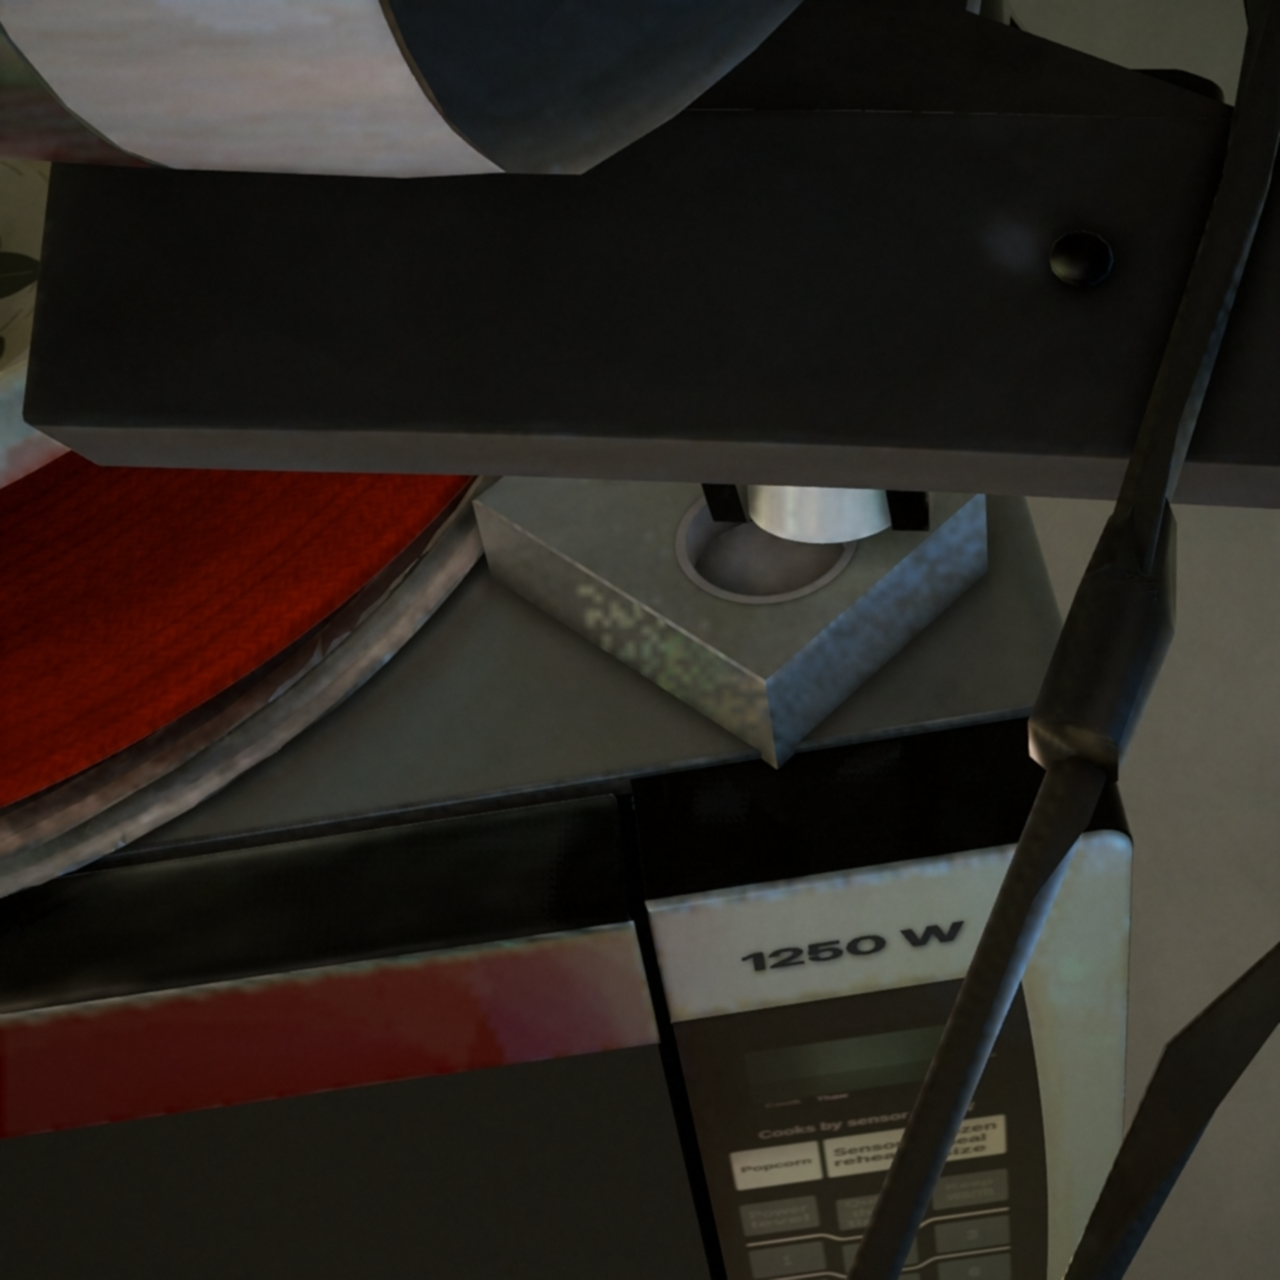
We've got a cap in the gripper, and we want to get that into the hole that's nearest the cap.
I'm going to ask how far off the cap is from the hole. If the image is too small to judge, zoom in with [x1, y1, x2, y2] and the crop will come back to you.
[650, 260, 1110, 720]
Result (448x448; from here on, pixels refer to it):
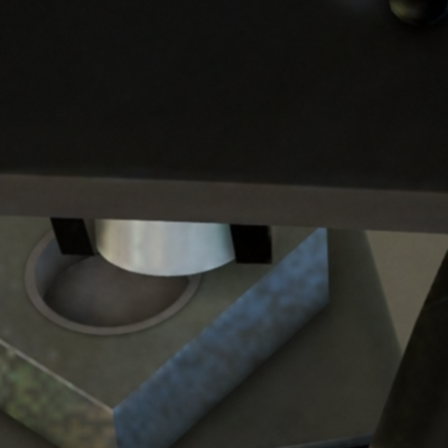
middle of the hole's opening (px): [113, 269]
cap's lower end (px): [172, 239]
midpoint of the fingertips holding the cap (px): [172, 214]
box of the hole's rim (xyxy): [34, 214, 192, 327]
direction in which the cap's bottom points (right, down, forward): [0.07, 0.85, 0.53]
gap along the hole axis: 9 mm
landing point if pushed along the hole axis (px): [175, 272]
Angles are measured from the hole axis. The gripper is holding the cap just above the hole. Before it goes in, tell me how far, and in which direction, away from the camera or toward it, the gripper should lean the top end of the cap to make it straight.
15 degrees, toward the camera
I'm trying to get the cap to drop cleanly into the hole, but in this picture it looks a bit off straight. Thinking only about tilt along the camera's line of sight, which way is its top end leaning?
Away from the camera
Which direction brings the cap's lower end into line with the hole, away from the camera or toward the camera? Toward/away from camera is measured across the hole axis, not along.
away
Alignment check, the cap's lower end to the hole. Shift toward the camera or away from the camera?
away
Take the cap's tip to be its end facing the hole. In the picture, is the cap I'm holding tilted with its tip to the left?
Yes
